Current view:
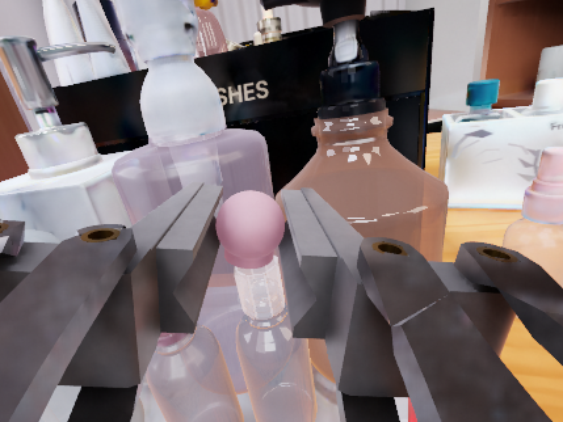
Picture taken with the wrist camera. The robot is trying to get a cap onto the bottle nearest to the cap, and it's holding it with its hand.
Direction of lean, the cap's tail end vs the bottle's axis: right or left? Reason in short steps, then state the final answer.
Bottom at (248, 254)
20 mm back along its center line: (251, 207)
If it were straight, that would be at (238, 207)
The difference has a component of 12.3 px right
At about 2.77 px/mm, that's 12.3 / 2.77 = 4.4 mm
Its tail end leans asin(4.4 / 20) = 13° that way, so its bottom points left
Answer: Right
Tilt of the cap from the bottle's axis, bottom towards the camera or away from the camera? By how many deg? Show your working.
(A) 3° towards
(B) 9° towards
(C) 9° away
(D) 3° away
Bottom at (248, 254)
20 mm back along its center line: (251, 207)
If it were straight, that would be at (238, 207)
The difference has a component of 1.1 px towards the camera
At about 1.04 px/mm, that's 1.1 / 1.04 = 1.1 mm
Its tail end leans asin(1.1 / 20) = 3° that way, so its bottom points away from the camera
Answer: D
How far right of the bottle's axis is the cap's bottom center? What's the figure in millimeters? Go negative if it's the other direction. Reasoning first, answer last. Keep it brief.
Bottom at (248, 254), bottle at (256, 262)
Gap along the axis ≈ 4.3 mm
Pushed straight on, it lands at (250, 263)
Its miss has a component of 5.3 px left
Scale that way ≈ 2.55 px/mm
Offset = 5.3 / 2.55 = 2.1 mm
Answer: -2.1
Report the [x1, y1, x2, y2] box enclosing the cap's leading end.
[223, 241, 273, 269]
